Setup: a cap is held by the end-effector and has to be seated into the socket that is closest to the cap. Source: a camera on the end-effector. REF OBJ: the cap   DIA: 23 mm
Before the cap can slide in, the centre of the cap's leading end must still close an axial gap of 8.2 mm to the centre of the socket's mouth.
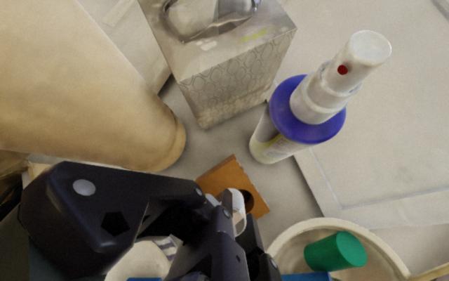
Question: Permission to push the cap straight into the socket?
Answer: Not yet. Move the cap 9.1 mm to the right and 6.2 mm further from the camera. Then push it straight in.
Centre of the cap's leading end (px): (230, 200)
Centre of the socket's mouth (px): (241, 202)
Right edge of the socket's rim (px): (254, 200)
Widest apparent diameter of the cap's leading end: 26 px
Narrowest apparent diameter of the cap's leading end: 25 px
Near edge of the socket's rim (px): (239, 189)
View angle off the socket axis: 25°
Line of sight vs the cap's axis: 22°
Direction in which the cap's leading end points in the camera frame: [0.04, -0.05, 1.00]
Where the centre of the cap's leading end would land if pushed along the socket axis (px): (230, 197)
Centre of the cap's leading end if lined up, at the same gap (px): (241, 206)
